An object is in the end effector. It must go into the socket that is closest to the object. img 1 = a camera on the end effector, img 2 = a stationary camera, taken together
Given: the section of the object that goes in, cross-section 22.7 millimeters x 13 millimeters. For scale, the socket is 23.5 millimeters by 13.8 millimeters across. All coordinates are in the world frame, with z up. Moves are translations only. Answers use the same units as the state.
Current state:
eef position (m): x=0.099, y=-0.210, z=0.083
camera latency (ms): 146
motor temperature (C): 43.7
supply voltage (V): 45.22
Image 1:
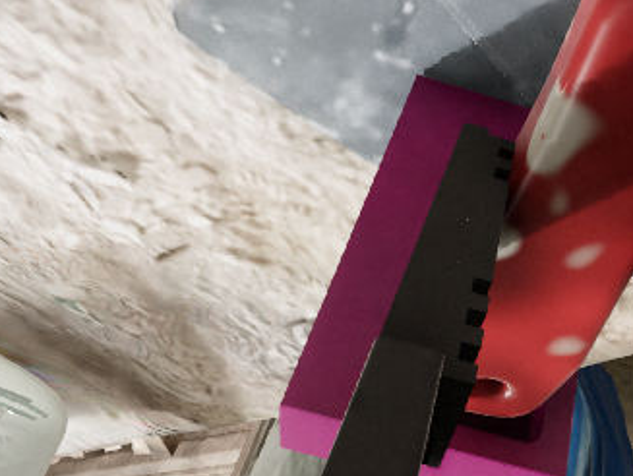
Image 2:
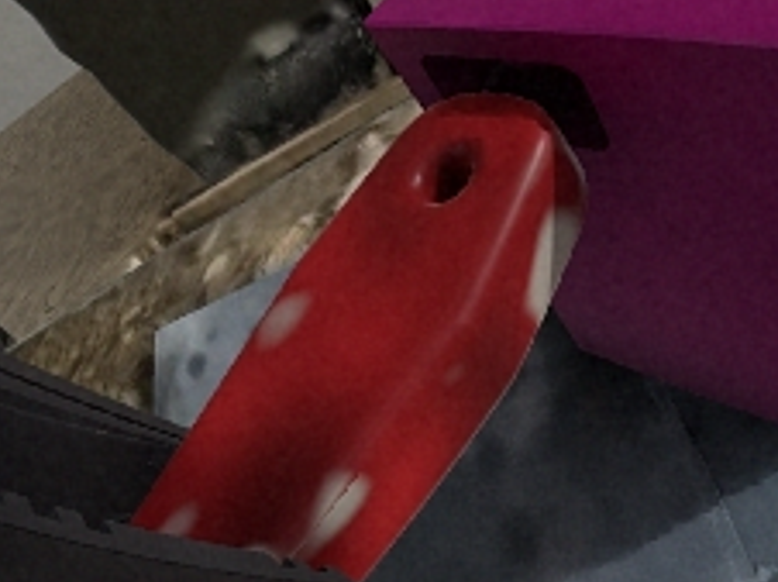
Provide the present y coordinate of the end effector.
-0.210

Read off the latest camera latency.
146 ms
